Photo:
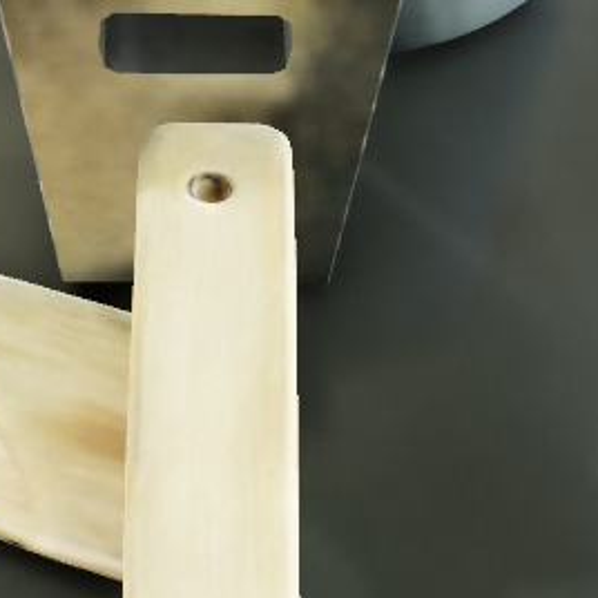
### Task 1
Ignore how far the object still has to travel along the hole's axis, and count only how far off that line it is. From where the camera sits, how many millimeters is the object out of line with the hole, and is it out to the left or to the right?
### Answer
3.2 mm, to the right
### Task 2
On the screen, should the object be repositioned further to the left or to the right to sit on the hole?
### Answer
It should be repositioned further to the left.
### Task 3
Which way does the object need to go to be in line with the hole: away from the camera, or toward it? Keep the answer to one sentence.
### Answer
It needs to go toward the camera.
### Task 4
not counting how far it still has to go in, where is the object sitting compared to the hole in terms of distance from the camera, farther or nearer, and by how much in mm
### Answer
farther, 15.1 mm
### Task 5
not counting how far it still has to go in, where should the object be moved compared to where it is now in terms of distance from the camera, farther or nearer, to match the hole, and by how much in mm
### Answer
nearer, 15.1 mm
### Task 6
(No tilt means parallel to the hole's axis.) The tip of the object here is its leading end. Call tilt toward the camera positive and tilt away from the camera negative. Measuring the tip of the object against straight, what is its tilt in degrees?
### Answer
-11°
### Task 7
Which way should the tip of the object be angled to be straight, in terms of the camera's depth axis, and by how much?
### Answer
Toward the camera, 11°
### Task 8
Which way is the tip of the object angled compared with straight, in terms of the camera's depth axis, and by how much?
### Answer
Away from the camera, 11°
